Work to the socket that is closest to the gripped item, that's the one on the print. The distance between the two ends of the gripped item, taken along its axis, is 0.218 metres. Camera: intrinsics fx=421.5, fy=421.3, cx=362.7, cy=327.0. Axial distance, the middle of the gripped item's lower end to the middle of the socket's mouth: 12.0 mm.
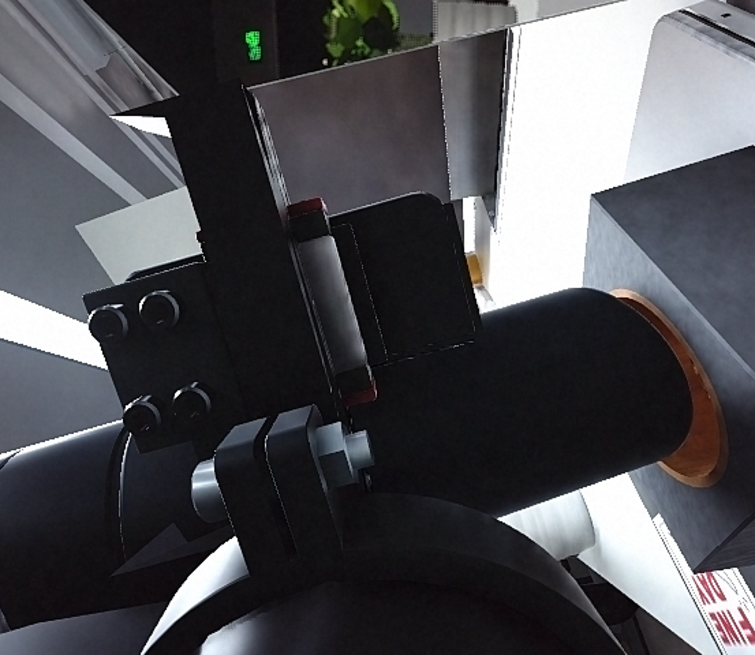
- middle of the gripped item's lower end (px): [611, 369]
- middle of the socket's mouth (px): [649, 384]
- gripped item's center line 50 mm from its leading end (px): [481, 412]
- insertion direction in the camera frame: [0.95, -0.26, -0.16]
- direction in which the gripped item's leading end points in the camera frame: [0.95, -0.28, 0.12]
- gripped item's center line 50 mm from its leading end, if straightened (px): [470, 403]
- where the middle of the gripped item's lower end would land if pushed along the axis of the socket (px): [647, 361]
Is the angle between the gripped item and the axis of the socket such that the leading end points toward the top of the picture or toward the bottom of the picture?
up
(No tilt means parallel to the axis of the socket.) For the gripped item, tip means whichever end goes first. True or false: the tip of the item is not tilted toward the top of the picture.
False
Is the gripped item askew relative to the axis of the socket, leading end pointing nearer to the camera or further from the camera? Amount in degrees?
further, 15°
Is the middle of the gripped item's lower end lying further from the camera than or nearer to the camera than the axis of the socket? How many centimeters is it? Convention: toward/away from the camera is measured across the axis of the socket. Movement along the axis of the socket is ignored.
nearer, 0.55 cm
